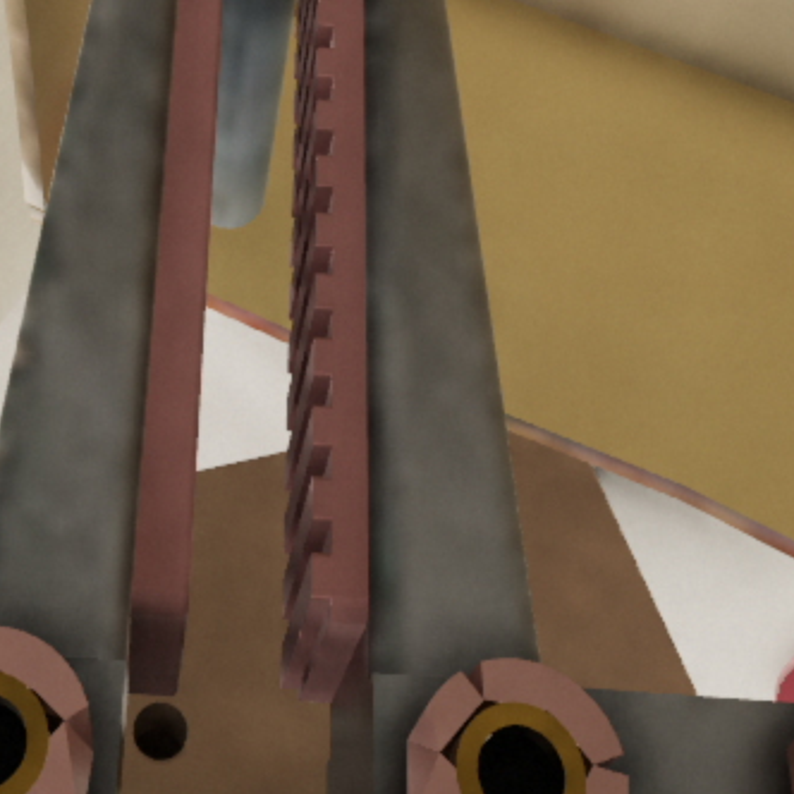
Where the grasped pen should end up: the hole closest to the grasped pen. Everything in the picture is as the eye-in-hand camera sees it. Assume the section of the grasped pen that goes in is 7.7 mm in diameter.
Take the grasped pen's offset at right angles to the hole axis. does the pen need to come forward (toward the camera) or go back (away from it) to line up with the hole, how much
forward, 9 mm
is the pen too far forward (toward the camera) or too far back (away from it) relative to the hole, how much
too far back, 9 mm
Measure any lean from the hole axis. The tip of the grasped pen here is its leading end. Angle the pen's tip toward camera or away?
toward
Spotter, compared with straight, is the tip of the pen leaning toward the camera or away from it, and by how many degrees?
Away from the camera, 6.5°
